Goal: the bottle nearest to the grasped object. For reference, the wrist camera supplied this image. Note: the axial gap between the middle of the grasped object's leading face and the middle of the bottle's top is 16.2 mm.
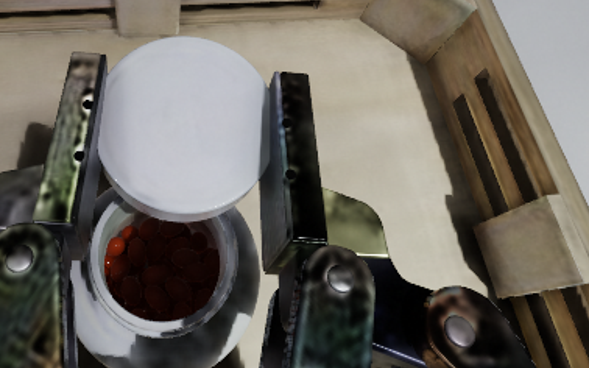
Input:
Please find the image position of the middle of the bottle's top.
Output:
(163, 248)

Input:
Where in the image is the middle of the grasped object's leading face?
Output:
(182, 134)

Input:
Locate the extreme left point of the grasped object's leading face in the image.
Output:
(97, 124)

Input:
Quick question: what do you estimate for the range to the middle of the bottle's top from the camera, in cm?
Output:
12.9 cm

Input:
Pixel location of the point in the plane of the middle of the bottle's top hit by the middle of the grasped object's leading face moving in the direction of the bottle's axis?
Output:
(179, 158)

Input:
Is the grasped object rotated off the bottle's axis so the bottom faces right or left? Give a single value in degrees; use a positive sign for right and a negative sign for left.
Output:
-1

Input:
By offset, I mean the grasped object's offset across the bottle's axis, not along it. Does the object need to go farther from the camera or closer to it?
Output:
Closer to the camera, by 23.0 mm.

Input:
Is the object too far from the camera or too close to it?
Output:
Too far from the camera, by 23.0 mm.

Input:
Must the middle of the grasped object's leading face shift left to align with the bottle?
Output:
Yes

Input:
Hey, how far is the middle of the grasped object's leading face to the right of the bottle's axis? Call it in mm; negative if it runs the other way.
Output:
1.7

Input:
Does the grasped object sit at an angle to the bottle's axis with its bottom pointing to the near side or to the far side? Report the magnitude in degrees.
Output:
Far side, 6°

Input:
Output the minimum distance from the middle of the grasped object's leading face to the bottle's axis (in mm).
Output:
23.1 mm
